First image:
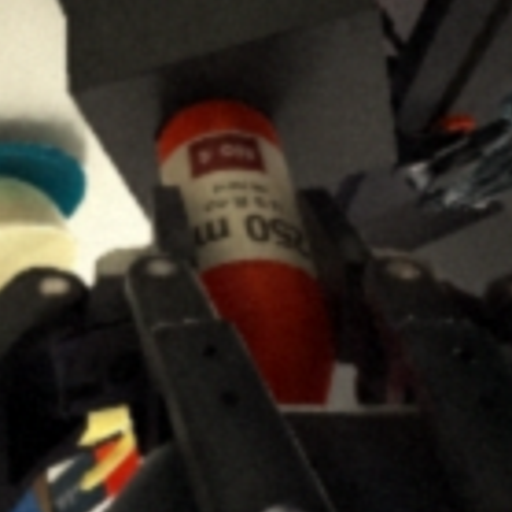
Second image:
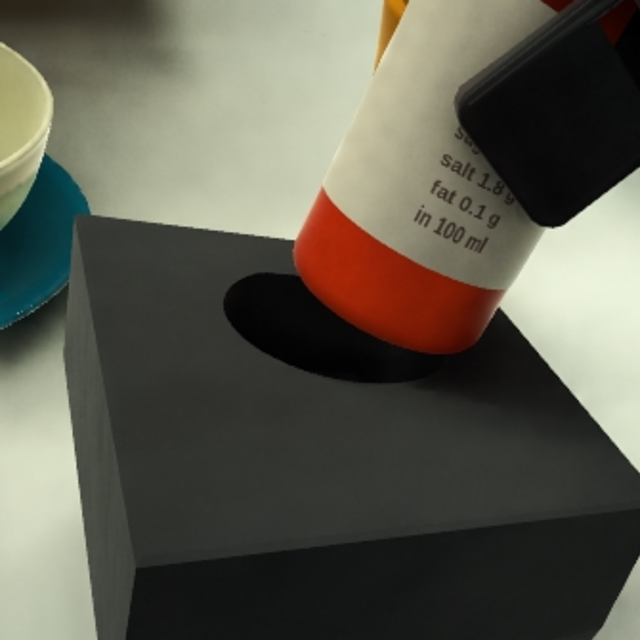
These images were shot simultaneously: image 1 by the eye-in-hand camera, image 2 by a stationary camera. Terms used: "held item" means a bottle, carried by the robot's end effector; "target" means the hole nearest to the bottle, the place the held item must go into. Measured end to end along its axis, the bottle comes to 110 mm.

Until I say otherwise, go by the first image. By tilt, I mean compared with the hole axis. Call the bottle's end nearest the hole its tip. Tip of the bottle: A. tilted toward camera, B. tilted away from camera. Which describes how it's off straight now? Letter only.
B
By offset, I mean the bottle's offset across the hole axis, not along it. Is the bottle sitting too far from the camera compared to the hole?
No
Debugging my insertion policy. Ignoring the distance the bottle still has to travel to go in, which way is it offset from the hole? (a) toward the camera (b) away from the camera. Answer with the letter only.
a
